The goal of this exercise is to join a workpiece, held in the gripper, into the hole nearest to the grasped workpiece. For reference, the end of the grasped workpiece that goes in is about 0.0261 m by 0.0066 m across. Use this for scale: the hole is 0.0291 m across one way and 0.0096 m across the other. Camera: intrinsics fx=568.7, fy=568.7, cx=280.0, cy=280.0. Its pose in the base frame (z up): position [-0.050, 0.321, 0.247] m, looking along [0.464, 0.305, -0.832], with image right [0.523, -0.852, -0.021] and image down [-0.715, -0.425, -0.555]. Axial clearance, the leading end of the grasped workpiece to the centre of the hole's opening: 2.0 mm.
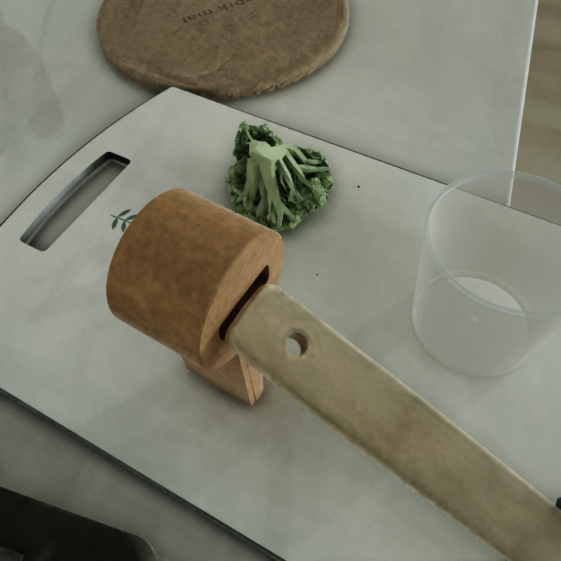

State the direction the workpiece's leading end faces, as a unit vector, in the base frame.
[0.01, 0.91, 0.41]

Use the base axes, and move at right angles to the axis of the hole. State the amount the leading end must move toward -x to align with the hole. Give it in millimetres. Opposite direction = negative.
-4.1

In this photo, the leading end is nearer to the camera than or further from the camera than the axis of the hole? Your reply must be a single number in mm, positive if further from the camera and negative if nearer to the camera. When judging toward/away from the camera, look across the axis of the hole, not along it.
-5.6

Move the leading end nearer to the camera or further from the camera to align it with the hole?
further

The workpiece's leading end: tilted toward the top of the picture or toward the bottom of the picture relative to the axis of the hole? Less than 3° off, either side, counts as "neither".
up

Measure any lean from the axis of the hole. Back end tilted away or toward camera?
away

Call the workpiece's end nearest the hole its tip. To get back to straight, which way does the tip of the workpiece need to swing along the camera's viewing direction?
Away from the camera

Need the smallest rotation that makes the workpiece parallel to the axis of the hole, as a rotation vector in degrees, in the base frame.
[-24, 0, 0]

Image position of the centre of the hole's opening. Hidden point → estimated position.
(245, 302)

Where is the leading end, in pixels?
(242, 307)

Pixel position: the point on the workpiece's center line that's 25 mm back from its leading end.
(305, 356)

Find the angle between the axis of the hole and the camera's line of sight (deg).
70

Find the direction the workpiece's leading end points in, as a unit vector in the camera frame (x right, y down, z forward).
[-0.78, -0.62, -0.06]

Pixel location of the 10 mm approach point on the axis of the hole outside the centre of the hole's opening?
(271, 315)

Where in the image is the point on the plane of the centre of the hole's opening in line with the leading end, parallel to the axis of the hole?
(237, 304)

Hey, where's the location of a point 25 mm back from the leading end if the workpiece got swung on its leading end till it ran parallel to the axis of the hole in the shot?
(312, 344)
